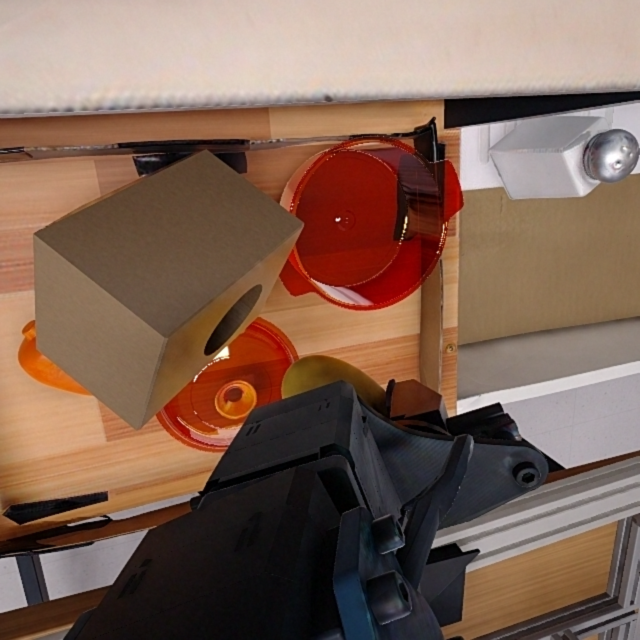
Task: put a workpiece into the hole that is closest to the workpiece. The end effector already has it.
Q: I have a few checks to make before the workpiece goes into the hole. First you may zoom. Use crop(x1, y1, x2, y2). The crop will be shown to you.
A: crop(160, 230, 370, 440)
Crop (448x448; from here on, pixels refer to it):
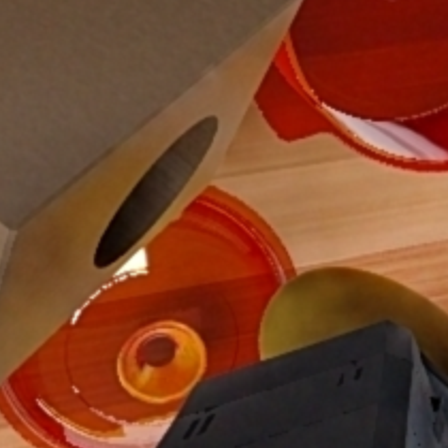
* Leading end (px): [279, 291]
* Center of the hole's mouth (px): [156, 193]
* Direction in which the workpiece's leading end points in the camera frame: [-0.73, -0.63, 0.25]
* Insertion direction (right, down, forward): [-0.79, -0.61, 0.07]
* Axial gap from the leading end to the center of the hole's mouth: 28.4 mm
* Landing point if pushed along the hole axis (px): [151, 191]
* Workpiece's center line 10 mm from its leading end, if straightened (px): [325, 327]
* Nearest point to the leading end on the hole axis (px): [281, 291]
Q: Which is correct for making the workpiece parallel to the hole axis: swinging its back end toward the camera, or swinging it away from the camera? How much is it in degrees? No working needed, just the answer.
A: Away, 10.1°
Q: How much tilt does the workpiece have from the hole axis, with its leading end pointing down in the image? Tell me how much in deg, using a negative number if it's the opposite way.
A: -4.2
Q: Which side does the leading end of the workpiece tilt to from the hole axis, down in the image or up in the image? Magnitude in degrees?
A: Up, 4.2°
